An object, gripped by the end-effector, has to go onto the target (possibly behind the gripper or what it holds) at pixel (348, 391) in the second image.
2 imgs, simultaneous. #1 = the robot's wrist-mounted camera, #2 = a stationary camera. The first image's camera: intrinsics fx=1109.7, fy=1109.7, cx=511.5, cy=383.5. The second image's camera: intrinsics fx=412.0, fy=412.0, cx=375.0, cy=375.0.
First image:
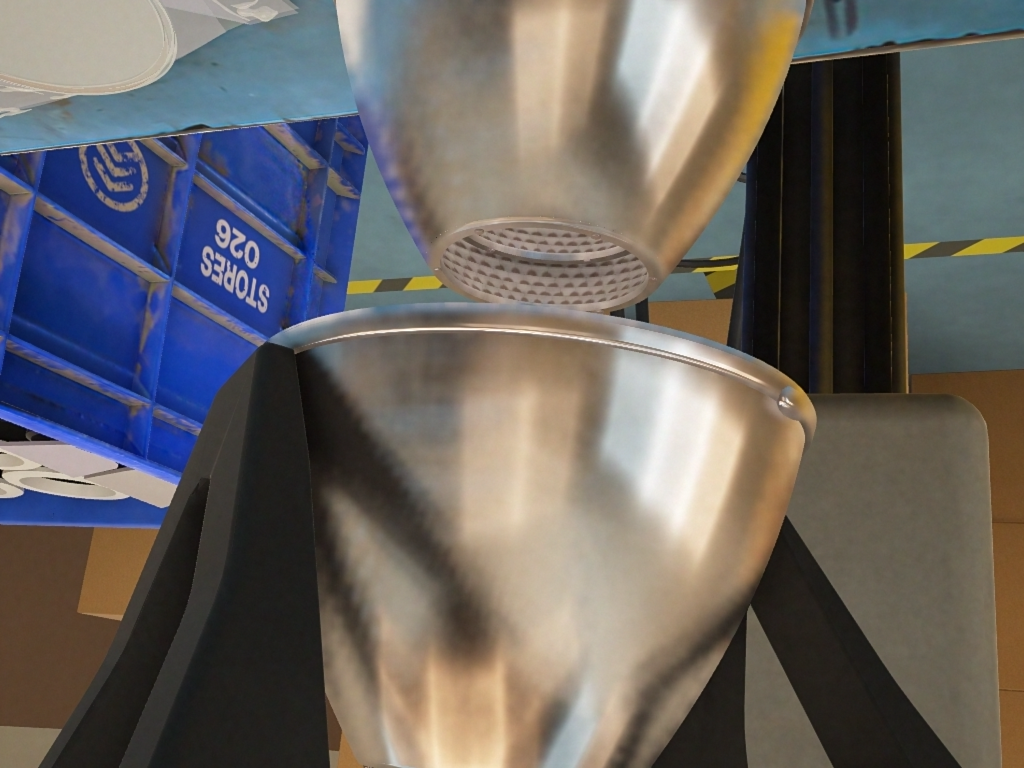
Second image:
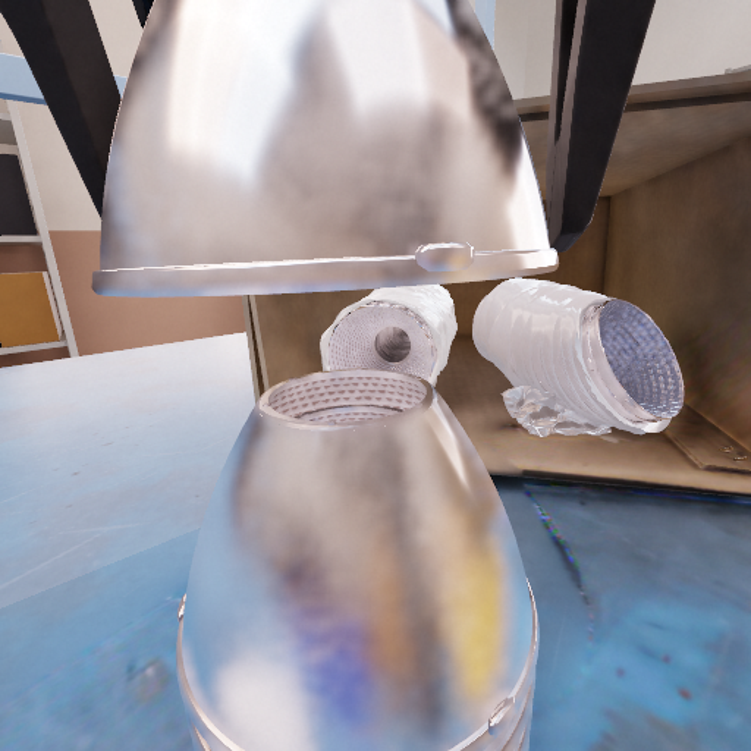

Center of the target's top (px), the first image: x=543, y=273
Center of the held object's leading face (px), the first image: x=529, y=410
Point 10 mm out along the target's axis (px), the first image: x=537, y=342
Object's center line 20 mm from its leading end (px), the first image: x=515, y=564
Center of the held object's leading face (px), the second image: x=335, y=276
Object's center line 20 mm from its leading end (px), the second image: x=326, y=149
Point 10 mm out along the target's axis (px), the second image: x=344, y=337
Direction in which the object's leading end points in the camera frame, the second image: [0.05, 0.96, 0.27]
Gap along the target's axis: 20 mm
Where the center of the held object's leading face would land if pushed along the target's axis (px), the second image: x=342, y=387
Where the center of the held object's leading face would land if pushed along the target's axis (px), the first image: x=542, y=265

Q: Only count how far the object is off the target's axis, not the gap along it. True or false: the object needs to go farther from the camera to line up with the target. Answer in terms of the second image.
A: False

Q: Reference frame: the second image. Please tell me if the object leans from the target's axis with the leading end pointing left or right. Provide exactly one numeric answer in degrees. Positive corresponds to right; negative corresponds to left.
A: 0.5

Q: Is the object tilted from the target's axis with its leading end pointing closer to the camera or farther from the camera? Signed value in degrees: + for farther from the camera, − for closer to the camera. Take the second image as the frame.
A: -0.6

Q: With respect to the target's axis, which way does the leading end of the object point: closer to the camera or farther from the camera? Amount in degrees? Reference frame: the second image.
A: 0.6 degrees closer

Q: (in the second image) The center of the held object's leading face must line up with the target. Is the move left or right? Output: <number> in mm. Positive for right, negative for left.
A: 1
